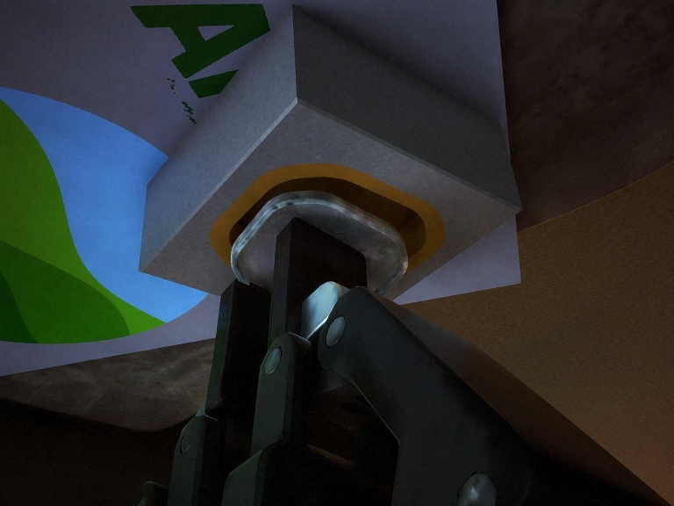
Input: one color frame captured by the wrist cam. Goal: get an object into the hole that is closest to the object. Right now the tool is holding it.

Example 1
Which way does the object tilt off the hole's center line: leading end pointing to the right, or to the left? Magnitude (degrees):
1.4° left
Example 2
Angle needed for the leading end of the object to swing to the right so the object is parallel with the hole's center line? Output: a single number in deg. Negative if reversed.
1.4
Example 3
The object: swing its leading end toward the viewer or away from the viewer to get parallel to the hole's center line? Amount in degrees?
11.8° toward
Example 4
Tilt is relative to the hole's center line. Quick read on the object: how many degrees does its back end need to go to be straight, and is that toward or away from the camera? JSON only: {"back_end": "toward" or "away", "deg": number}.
{"back_end": "away", "deg": 11.8}
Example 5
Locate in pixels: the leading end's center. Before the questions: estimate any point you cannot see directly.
(319, 254)
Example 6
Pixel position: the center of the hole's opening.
(329, 238)
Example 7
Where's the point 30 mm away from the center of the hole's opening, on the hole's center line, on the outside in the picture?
(337, 348)
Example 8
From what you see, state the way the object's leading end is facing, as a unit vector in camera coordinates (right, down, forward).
[-0.08, -0.68, 0.73]
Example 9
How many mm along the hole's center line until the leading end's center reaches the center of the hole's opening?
4.5 mm
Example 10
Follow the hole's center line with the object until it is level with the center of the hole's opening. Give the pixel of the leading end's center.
(318, 239)
